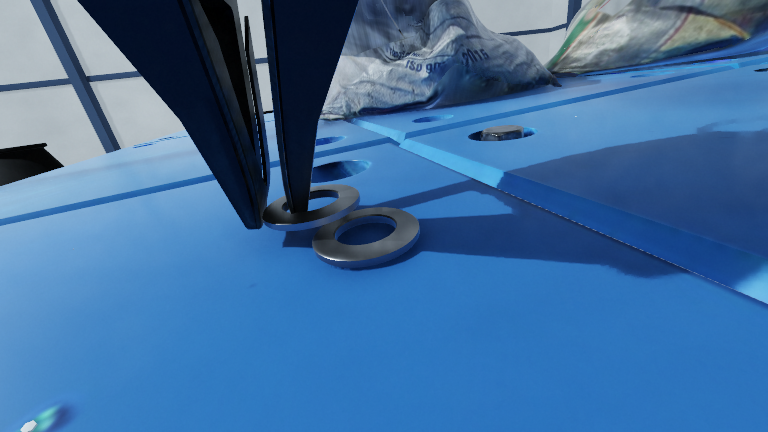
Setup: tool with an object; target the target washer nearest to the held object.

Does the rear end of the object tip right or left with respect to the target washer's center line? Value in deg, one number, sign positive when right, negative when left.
-0.3
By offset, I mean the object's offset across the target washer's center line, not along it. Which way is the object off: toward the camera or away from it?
Away from the camera, 14.9 mm.
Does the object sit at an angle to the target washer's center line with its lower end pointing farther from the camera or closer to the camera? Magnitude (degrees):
0.1° closer
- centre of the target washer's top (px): (365, 228)
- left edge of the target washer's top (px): (311, 241)
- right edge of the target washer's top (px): (416, 215)
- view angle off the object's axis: 70.0°
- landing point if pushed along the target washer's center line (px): (316, 218)
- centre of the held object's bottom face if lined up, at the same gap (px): (362, 216)
